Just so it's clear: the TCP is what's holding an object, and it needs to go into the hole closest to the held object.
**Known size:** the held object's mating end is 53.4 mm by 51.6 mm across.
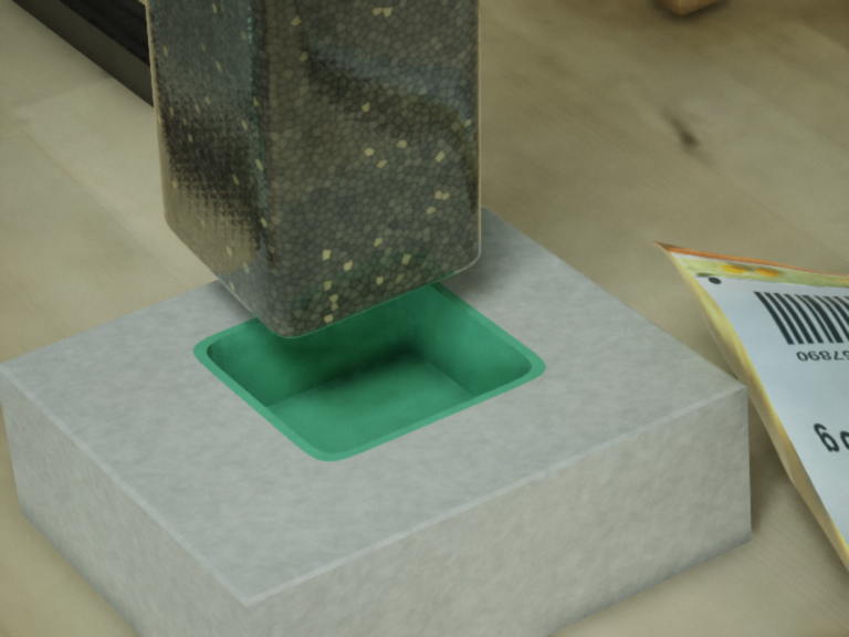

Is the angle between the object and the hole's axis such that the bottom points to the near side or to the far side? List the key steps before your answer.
Bottom at (321, 243)
50 mm back along its center line: (312, 46)
If it were straight, that would be at (297, 32)
The difference has a component of 13.8 px to the near side
At about 2.18 px/mm, that's 13.8 / 2.18 = 6.3 mm
Its upper end leans asin(6.3 / 50) = 7° that way, so its bottom points to the far side
So: far side

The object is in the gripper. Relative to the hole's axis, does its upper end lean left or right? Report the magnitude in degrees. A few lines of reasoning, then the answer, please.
Bottom at (321, 243)
50 mm back along its center line: (312, 46)
If it were straight, that would be at (297, 32)
The difference has a component of 13.1 px right
At about 4.93 px/mm, that's 13.1 / 4.93 = 2.7 mm
Its upper end leans asin(2.7 / 50) = 3° that way, so its bottom points left
So: right, 3°

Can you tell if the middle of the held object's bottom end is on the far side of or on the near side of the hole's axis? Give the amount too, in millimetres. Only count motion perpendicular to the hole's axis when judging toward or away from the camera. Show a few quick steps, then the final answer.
Bottom at (321, 243), hole at (366, 358)
Gap along the axis ≈ 16.8 mm
Pushed straight in, it lands at (328, 310)
Its miss has a component of 51.1 px to the far side
Scale that way ≈ 2.47 px/mm
Offset = 51.1 / 2.47 = 20.7 mm
So: far side, 20.7 mm

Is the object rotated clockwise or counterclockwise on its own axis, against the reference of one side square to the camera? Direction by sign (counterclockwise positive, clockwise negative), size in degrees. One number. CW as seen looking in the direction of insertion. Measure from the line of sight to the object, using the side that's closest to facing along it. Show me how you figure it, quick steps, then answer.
Across its bottom, its midline runs from (218, 284) to (420, 203)
Square to the camera, that would run from (202, 248) to (439, 238)
So it's rolled about 30° counterclockwise
So: 30
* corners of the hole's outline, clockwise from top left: (195, 347), (403, 265), (543, 368), (327, 459)
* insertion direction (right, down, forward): [0.08, 0.85, 0.52]
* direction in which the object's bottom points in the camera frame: [0.02, 0.78, 0.62]
